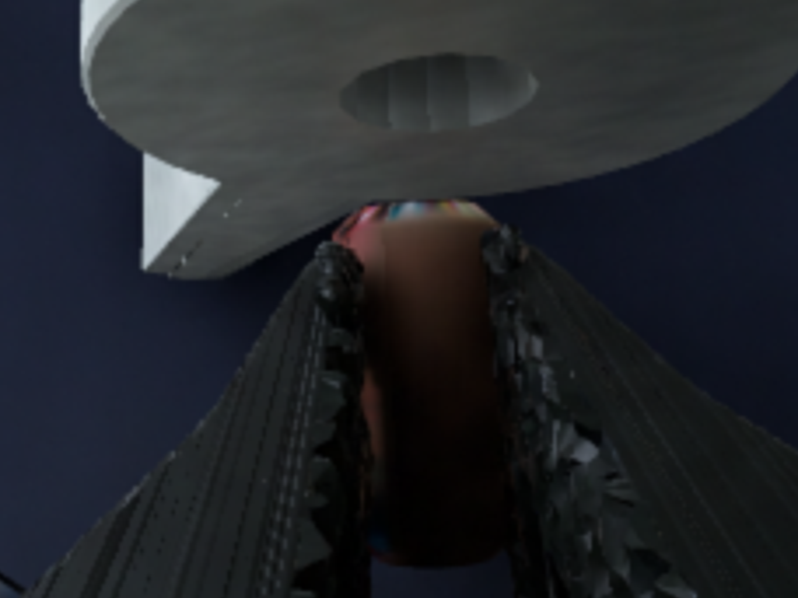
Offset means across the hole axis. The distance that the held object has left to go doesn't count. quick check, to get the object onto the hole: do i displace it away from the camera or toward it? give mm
toward the camera, 9 mm
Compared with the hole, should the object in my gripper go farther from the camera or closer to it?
It should go closer to the camera.
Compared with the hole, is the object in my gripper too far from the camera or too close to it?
It's too far from the camera.
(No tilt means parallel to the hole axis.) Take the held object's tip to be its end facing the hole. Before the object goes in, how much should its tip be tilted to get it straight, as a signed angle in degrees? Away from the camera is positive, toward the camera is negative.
+11°
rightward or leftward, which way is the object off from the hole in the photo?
leftward
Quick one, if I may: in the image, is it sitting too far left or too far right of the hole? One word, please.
left
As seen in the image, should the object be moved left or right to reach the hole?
Right
